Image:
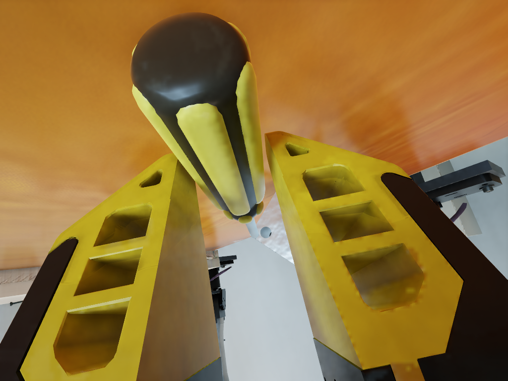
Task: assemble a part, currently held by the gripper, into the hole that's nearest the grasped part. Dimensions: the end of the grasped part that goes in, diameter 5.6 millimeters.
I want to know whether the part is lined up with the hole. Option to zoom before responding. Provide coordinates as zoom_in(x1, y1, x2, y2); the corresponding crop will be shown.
zoom_in(200, 200, 300, 300)
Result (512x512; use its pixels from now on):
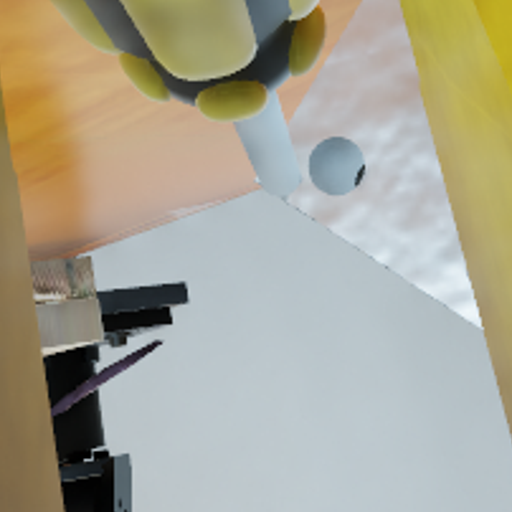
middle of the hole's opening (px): [336, 166]
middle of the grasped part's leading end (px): [286, 193]
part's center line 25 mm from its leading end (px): [272, 157]
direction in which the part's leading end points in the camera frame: [0.08, 0.34, 0.94]
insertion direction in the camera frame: [0.29, 0.25, 0.92]
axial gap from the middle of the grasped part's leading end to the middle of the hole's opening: 29.7 mm
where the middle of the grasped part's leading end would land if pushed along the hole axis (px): [339, 209]
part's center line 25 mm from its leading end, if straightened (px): [229, 176]
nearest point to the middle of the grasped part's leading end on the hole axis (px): [283, 144]

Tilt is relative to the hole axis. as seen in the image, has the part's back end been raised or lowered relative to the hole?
it's been raised.

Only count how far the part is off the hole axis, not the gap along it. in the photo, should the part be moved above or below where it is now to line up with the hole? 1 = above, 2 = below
1

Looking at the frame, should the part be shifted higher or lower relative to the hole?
Higher

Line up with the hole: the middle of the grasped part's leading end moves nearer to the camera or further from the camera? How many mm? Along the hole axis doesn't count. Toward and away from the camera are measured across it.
further, 2.8 mm

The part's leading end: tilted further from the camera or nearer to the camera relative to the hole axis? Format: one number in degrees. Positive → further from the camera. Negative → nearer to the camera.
10
